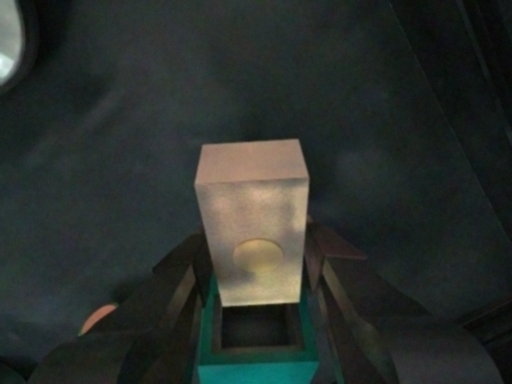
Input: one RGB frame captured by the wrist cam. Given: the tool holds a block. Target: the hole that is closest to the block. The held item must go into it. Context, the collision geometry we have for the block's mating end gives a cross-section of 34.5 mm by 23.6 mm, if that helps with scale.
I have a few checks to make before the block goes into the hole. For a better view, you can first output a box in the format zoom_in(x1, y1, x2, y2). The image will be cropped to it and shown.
zoom_in(70, 70, 370, 370)
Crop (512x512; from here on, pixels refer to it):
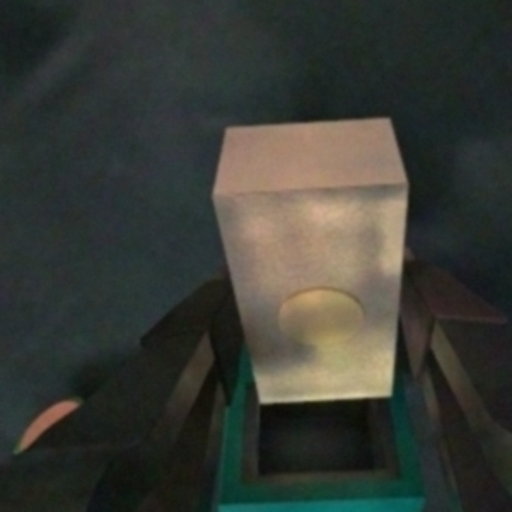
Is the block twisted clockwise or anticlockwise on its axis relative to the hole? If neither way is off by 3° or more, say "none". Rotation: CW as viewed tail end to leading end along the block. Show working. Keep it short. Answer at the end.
Across its leading end, its midline runs from (262, 364) to (385, 357)
Matched to the hole, that would run from (262, 366) to (385, 356)
So it's rolled about 1° clockwise
So: none
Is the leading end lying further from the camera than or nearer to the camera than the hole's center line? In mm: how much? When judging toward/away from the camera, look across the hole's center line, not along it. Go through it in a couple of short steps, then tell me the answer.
Leading end at (324, 361), hole at (319, 427)
Gap along the axis ≈ 17.9 mm
Pushed straight in, it lands at (320, 395)
Its miss has a component of 32.4 px further from the camera
Scale that way ≈ 3.22 px/mm
Offset = 32.4 / 3.22 = 10.1 mm
So: 10.1 mm further
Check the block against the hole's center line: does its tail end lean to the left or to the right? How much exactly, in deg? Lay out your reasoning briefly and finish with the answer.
Leading end at (324, 361)
50 mm back along its center line: (314, 228)
If it were straight, that would be at (339, 229)
The difference has a component of 24.8 px to the left
At about 4.62 px/mm, that's 24.8 / 4.62 = 5.4 mm
Its tail end leans asin(5.4 / 50) = 6° that way, so its leading end points to the right
So: 6° left
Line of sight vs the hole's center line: 27°
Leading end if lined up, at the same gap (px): (322, 394)
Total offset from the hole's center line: 10.1 mm
